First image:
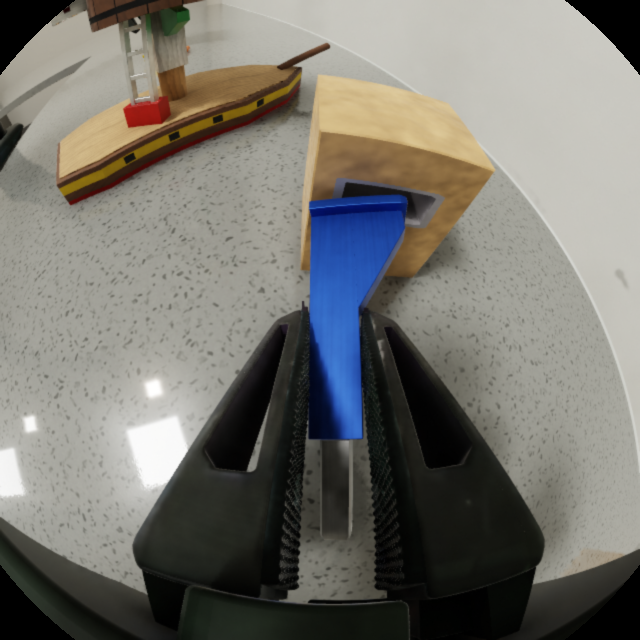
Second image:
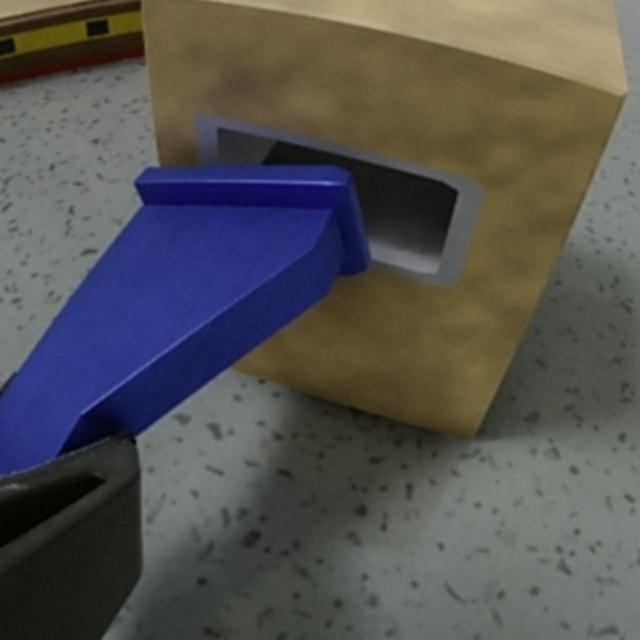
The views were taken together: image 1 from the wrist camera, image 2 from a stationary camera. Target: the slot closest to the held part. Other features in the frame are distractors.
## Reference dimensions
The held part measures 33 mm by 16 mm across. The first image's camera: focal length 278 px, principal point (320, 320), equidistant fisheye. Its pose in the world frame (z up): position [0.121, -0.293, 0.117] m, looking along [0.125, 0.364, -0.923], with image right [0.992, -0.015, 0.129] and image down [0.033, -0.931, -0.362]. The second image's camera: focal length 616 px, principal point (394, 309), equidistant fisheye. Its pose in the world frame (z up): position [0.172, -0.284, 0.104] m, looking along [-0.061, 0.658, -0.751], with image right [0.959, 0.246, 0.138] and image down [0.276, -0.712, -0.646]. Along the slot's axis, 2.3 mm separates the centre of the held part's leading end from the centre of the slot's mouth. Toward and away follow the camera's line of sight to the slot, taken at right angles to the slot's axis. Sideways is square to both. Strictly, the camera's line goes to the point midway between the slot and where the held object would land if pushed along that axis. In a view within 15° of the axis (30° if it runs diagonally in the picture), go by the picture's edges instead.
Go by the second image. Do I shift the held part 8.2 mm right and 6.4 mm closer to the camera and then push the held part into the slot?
Not yet. Twist the held part 16° clockwise, as seen from its back end. Then make that move, and push it straight in.

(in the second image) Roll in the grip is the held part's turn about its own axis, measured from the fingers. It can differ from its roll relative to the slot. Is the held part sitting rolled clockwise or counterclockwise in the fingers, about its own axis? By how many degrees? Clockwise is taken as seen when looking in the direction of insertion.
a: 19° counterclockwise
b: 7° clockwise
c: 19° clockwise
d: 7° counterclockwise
d

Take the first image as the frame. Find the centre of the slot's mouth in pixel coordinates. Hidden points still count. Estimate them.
(386, 205)

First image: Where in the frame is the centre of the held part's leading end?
(358, 211)

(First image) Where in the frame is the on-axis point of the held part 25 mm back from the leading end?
(364, 271)

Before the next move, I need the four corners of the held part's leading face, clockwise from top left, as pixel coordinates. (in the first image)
(308, 200), (406, 193), (402, 223), (316, 229)

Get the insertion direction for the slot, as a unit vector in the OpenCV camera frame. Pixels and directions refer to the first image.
[-0.02, -0.93, 0.36]

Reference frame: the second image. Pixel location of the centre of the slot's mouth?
(328, 202)

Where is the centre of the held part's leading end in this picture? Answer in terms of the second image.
(255, 210)

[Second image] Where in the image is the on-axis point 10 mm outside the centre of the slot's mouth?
(303, 249)

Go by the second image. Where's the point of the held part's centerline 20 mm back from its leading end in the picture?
(190, 312)

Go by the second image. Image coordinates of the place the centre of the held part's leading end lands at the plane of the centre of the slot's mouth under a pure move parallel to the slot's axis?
(262, 200)

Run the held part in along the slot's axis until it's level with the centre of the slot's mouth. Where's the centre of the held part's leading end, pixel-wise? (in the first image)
(358, 207)

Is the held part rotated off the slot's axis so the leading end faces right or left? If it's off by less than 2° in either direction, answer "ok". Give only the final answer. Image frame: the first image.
ok

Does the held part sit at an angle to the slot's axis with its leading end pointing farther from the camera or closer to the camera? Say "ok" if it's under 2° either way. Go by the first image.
ok

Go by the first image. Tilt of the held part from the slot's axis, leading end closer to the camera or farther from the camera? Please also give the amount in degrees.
1° closer
